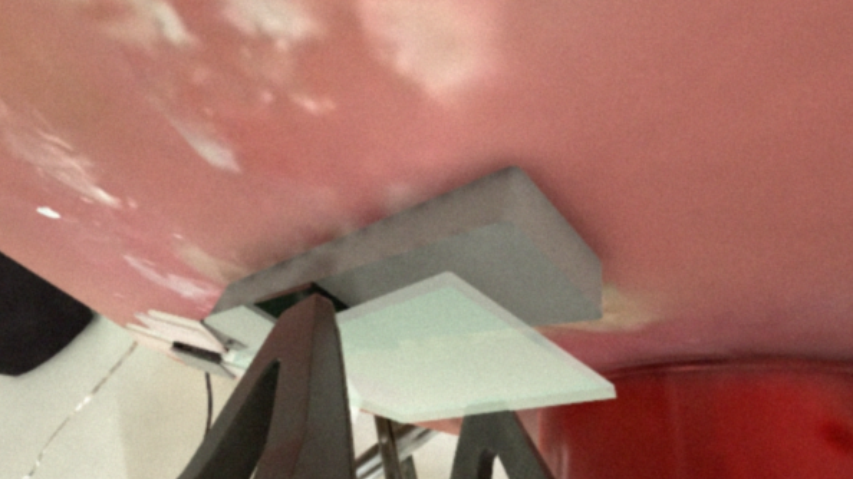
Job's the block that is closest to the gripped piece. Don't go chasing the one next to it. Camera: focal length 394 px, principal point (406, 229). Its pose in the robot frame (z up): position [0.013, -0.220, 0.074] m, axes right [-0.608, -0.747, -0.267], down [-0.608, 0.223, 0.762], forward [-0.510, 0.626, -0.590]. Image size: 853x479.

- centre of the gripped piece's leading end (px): (420, 368)
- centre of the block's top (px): (439, 297)
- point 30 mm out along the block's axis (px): (417, 381)
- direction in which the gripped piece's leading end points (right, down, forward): [0.09, -0.78, 0.62]
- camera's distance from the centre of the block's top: 14.2 cm
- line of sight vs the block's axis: 61.9°

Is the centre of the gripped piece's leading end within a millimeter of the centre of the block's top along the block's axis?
no
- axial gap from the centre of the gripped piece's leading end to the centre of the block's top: 32.2 mm
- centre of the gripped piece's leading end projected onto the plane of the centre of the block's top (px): (445, 269)

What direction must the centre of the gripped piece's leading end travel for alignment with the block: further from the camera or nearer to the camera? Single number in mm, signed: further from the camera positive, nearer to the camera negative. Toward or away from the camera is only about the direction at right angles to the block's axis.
+19.3

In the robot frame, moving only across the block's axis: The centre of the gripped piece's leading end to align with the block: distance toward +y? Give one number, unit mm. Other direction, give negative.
+12.7

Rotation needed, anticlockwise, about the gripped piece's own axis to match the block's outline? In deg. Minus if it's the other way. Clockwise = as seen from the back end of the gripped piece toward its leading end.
+0.3

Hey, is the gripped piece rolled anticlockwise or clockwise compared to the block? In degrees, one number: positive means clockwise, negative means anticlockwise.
+0.3

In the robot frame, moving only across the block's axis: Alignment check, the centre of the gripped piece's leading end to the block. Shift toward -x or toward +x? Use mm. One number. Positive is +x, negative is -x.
-14.5

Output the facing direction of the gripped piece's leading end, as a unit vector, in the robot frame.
[0.10, 0.15, -0.98]

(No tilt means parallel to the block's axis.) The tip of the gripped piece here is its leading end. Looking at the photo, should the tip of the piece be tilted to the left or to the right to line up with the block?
To the right.

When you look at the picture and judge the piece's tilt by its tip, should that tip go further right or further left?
The tip should go further right.

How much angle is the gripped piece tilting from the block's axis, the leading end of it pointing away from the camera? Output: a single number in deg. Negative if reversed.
+1.4
